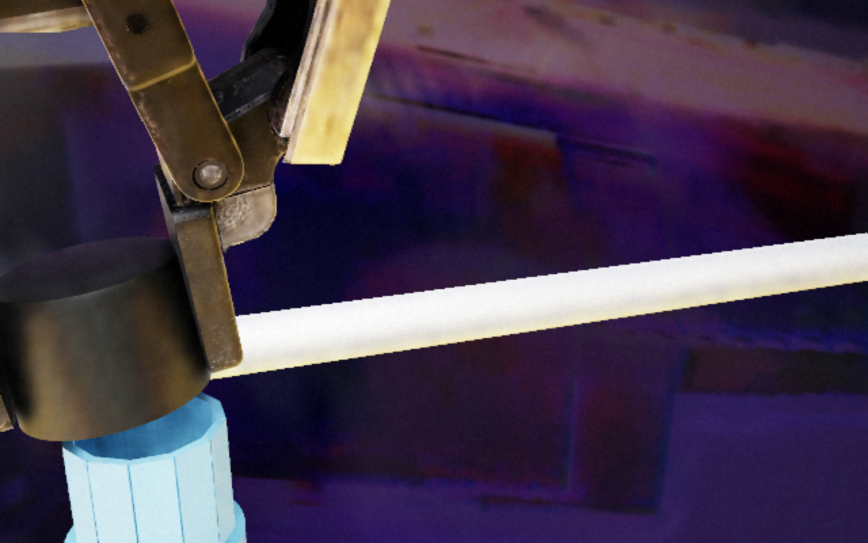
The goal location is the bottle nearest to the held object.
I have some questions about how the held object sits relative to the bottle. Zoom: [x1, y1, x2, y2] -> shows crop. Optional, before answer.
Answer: [0, 213, 330, 543]
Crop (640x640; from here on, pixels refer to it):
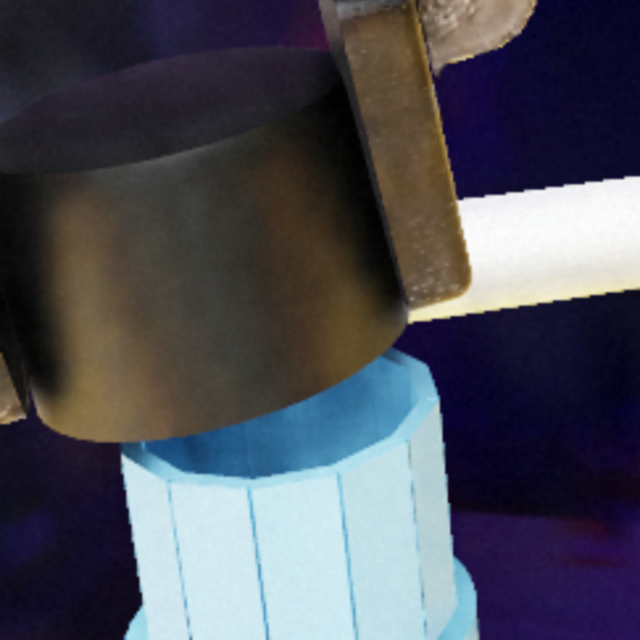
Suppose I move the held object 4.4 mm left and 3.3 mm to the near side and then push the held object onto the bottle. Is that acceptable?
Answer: Not yet. That move goes the wrong way. Tilt the held object's tail end 8° right and 4° to the near side, pivoting on its bottom. Move the held object 4.4 mm right and 3.3 mm to the near side. Then slide it straight on.
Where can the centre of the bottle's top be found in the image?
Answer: (280, 406)
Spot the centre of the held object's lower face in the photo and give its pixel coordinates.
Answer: (228, 351)
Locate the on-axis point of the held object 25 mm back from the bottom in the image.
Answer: (163, 123)
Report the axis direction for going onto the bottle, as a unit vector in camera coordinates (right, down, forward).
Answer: [0.00, 0.94, 0.35]
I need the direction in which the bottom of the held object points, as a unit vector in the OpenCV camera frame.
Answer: [0.15, 0.94, 0.32]
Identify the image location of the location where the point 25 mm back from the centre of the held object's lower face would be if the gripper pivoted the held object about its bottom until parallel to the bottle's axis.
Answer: (198, 123)
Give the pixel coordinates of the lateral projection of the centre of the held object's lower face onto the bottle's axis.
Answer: (274, 359)
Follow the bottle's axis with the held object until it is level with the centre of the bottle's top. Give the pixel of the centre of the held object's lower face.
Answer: (234, 398)
